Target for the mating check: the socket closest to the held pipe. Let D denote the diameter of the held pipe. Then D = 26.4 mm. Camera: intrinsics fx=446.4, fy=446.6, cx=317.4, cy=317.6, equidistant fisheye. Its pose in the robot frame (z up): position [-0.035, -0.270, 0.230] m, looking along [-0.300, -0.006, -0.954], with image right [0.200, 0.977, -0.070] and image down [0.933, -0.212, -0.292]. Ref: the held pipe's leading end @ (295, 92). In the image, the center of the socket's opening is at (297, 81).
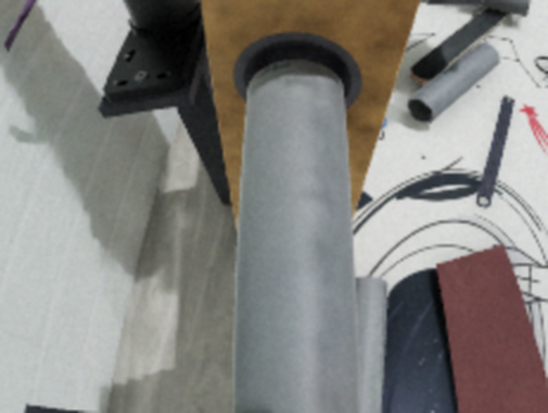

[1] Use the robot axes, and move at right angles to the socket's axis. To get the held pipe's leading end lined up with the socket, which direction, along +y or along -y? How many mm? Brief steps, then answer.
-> Move right ≈ -0.1 mm, along [0.26, 0.94, -0.20]
Move to the far side ≈ 0.0 mm, along [-0.05, -0.20, -0.98]
y: -0.1 × 0.94 + 0.0 × -0.2 = -0.1 mm
So: 0.1 mm -y

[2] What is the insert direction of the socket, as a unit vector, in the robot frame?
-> [-0.96, 0.27, 0.00]

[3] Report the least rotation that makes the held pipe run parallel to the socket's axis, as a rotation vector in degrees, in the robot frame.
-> [-1, -2, -5]

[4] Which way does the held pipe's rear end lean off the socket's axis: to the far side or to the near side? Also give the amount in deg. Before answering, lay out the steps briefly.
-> If it were straight, the held pipe would be seen about 45° from end-on
It's seen about 47° from end-on
Its rear end leans 47 - 45 = 2° to the far side, so its leading end points to the near side
So: 2° to the far side

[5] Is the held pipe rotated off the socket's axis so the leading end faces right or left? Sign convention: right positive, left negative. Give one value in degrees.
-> -5
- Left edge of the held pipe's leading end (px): (247, 90)
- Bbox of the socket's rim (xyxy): [243, 40, 351, 116]
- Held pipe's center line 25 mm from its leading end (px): (295, 165)
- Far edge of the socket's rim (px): (292, 116)
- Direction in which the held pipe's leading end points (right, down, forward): [-0.02, -0.97, 0.25]
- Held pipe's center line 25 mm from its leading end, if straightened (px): (286, 162)
